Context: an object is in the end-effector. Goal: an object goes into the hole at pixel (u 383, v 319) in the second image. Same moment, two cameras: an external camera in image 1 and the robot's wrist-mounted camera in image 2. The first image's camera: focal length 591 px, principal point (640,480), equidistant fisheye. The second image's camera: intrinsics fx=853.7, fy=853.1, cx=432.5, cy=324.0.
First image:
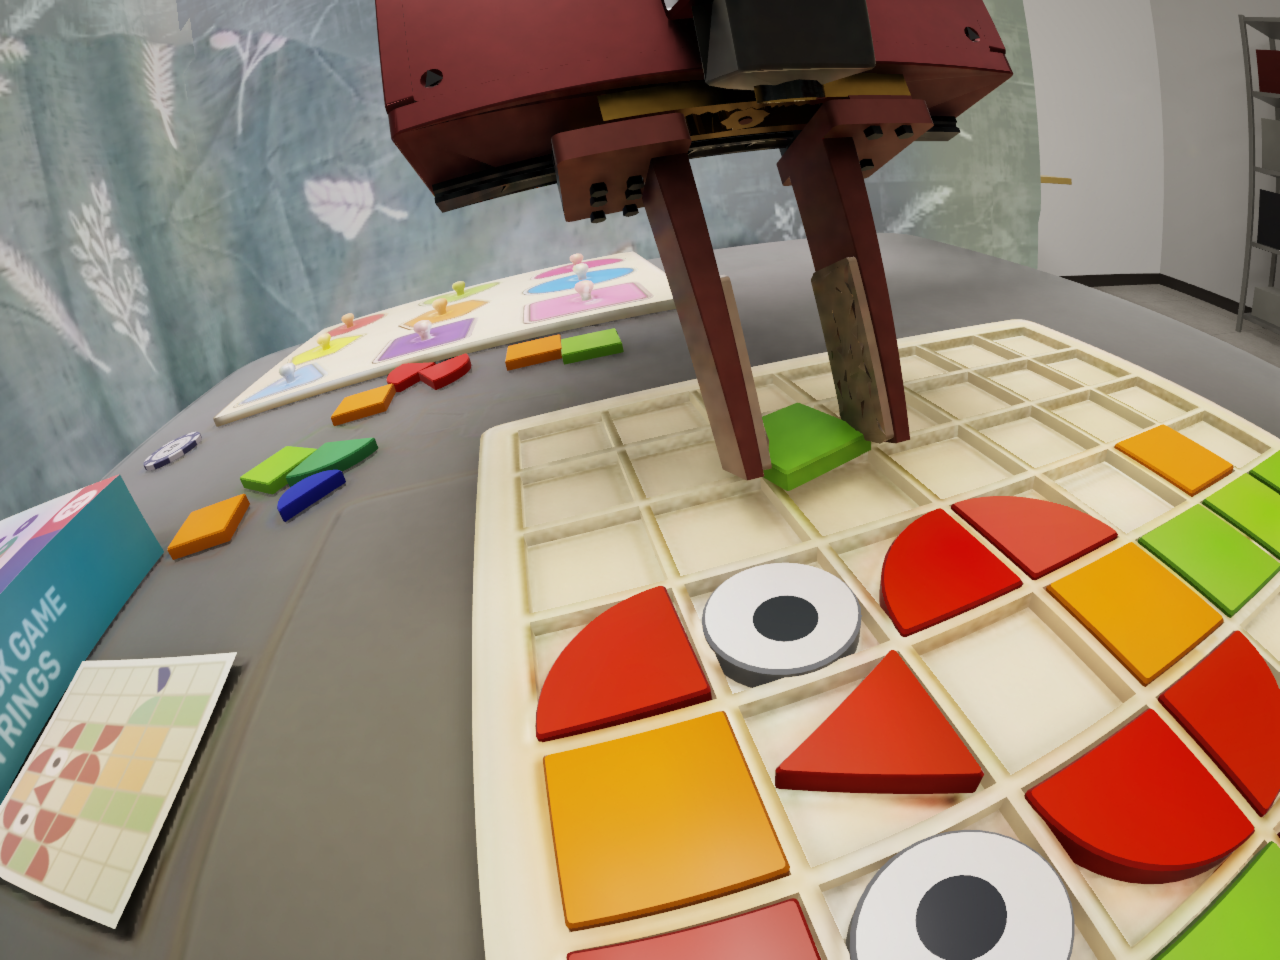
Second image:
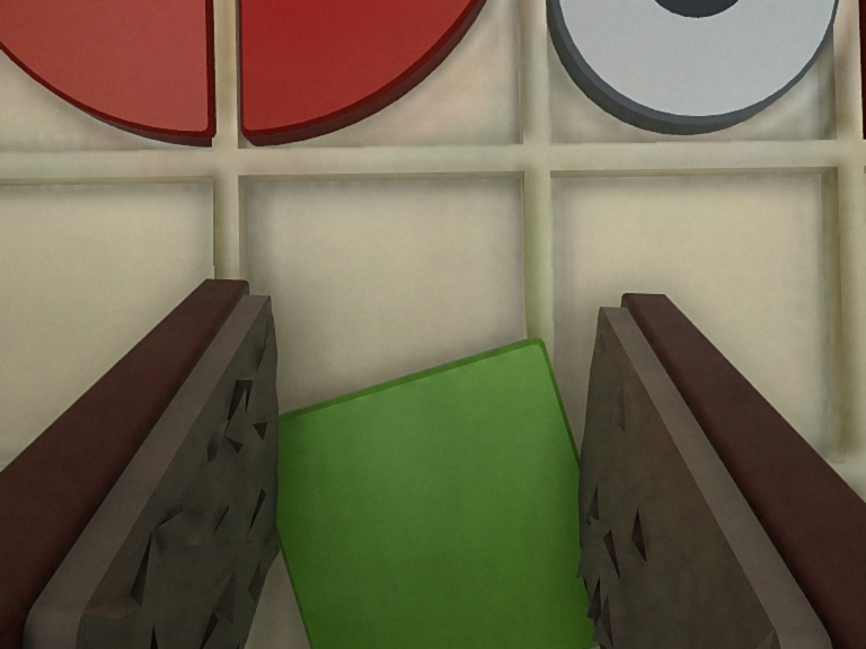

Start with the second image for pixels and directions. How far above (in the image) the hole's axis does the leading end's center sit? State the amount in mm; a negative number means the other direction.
-18
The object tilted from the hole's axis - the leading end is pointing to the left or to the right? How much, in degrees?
Left, 1°
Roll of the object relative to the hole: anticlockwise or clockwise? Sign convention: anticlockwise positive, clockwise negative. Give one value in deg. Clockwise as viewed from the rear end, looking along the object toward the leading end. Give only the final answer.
16
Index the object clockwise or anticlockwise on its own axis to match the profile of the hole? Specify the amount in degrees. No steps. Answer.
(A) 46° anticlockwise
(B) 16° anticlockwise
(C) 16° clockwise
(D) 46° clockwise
C
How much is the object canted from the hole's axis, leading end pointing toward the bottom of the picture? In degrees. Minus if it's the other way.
-1
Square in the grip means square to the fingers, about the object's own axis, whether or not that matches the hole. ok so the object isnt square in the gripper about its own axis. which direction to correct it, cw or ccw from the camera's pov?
cw
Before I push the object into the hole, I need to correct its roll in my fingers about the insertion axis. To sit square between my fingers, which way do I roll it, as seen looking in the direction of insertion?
Clockwise
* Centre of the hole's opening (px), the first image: (848,487)
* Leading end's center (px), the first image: (794,450)
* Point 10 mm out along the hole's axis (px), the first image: (849,445)
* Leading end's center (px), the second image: (438,520)
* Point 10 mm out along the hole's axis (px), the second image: (373,315)
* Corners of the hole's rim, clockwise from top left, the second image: (237,174), (525,169), (530,466), (239,470)
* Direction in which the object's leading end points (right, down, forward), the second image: [0.00, 0.01, 1.00]
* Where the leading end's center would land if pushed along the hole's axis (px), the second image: (438,516)
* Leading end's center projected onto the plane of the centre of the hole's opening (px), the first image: (794,456)
